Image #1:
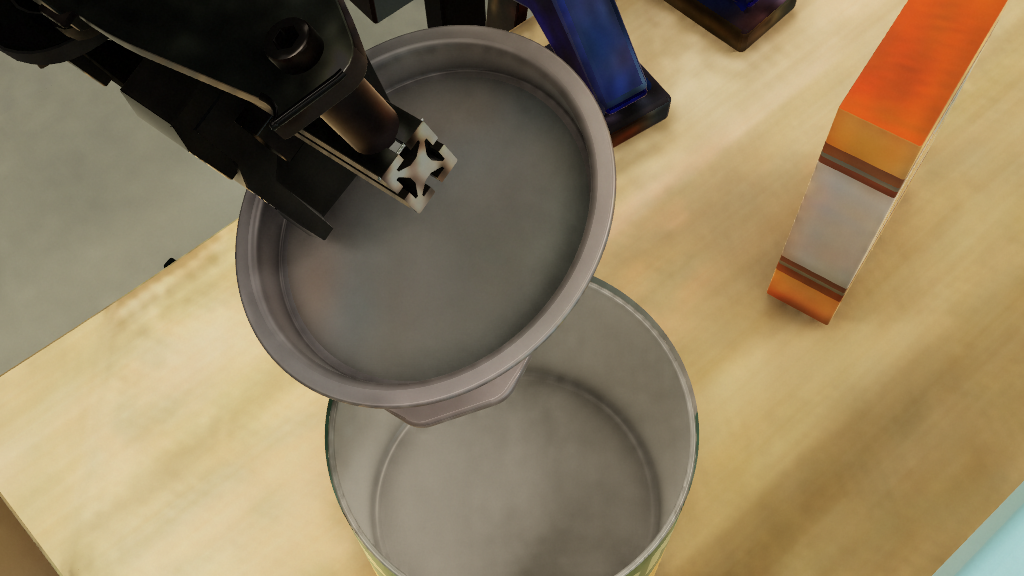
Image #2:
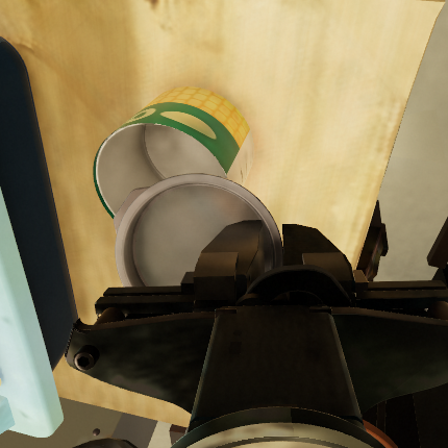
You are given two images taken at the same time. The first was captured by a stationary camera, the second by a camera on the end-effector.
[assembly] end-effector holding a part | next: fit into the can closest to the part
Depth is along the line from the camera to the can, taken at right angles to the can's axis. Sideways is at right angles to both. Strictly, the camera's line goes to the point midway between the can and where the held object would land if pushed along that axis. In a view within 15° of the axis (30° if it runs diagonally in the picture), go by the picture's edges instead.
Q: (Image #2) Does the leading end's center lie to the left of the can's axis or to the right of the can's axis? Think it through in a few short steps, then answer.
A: Leading end at (202, 250), can at (163, 190)
Gap along the axis ≈ 26.4 mm
Pushed straight in, it lands at (219, 214)
Its miss has a component of 61.0 px to the right
Scale that way ≈ 2.22 px/mm
Offset = 61.0 / 2.22 = 27.5 mm
Answer: Right
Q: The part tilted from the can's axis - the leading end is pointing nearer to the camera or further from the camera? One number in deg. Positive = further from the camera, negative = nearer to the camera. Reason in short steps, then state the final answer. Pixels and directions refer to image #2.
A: If it were straight, the part would be seen about 43° from end-on
It's seen about 23° from end-on
Its back end leans 43 - 23 = 20° nearer to the camera, so its leading end points further from the camera
Answer: 20
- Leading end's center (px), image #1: (435, 226)
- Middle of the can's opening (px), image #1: (511, 425)
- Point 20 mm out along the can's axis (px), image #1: (509, 380)
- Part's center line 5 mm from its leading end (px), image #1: (423, 214)
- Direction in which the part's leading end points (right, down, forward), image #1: [0.33, 0.33, 0.89]
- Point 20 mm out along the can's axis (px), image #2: (145, 214)
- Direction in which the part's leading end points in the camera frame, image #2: [0.04, -0.25, 0.97]
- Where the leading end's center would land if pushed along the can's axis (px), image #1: (446, 299)
